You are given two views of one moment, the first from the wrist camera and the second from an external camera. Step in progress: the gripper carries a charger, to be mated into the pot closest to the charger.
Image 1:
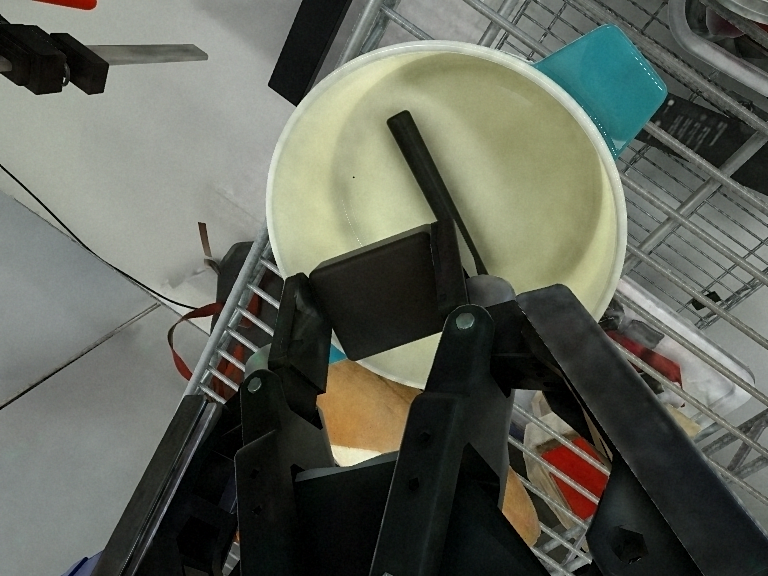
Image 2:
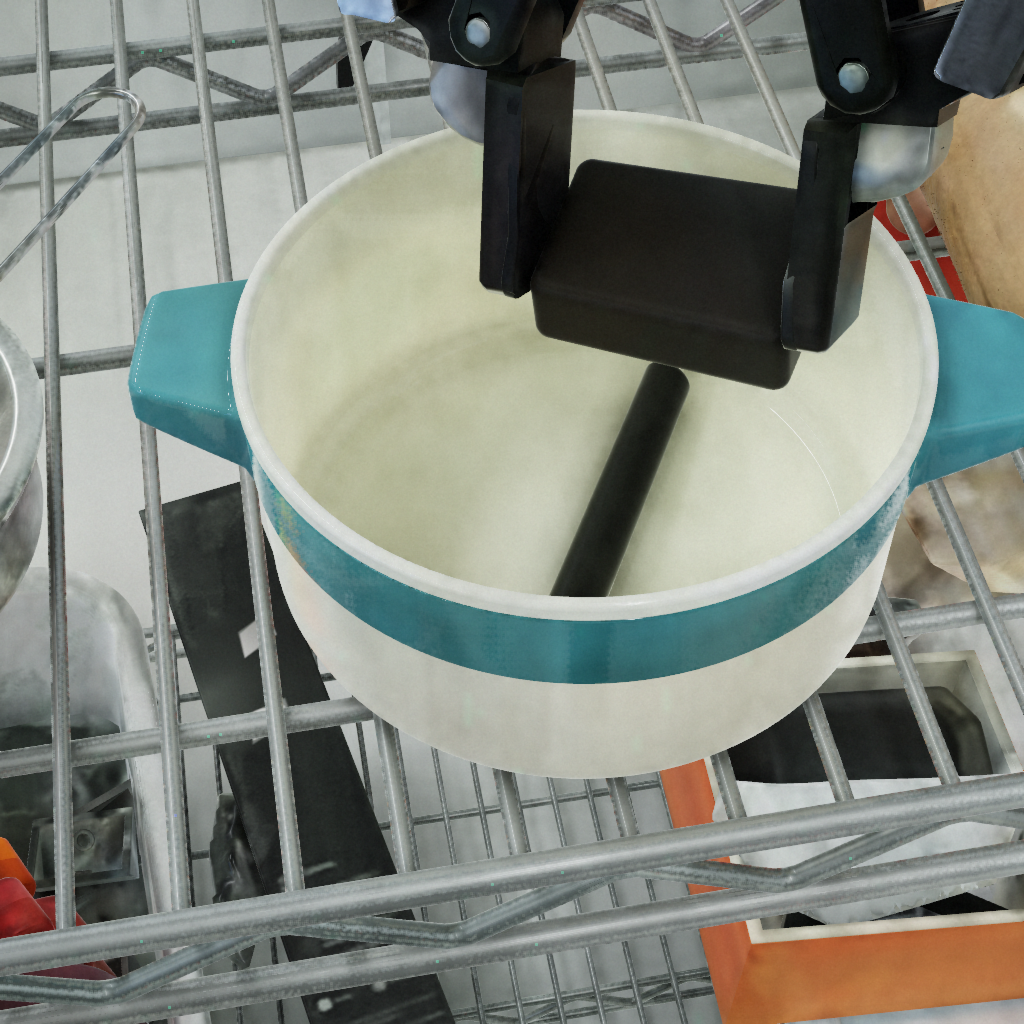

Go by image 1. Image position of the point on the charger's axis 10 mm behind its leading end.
(387, 295)
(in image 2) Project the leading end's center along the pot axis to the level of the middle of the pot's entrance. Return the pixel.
(682, 316)
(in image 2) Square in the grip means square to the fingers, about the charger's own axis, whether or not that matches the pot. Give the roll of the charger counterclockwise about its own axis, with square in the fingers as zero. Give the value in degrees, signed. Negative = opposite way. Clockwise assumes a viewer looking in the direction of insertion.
1
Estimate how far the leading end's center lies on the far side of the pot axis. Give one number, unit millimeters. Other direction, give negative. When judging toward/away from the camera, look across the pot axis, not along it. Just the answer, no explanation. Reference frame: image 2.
4.1
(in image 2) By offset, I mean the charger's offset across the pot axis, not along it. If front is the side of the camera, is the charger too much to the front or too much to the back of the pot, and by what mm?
Too much to the back, 4.1 mm.
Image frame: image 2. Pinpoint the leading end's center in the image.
(683, 298)
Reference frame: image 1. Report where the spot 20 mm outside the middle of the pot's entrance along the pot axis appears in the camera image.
(409, 268)
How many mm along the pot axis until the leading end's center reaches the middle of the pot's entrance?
4.5 mm
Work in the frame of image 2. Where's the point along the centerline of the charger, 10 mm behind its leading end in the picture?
(681, 256)
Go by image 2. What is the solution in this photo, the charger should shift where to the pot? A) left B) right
A
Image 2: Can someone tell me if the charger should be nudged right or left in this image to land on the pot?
It should be nudged left.
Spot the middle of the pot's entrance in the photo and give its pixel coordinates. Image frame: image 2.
(585, 328)
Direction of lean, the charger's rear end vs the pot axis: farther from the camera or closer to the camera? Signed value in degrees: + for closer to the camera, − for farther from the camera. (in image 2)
1
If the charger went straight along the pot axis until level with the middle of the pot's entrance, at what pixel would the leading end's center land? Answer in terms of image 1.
(398, 279)
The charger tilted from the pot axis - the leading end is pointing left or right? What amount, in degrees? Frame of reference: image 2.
Right, 5 degrees
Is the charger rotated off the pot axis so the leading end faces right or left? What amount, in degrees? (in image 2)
Right, 5 degrees
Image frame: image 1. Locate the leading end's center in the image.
(395, 285)
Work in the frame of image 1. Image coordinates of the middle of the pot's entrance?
(425, 244)
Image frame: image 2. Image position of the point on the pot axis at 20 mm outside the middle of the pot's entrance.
(587, 242)
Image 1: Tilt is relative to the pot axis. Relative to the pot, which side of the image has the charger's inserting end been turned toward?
Left
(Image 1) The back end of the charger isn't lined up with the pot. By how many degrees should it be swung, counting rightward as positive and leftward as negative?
-3°
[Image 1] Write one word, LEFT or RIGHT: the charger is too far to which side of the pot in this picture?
LEFT
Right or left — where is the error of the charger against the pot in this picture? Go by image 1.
Left
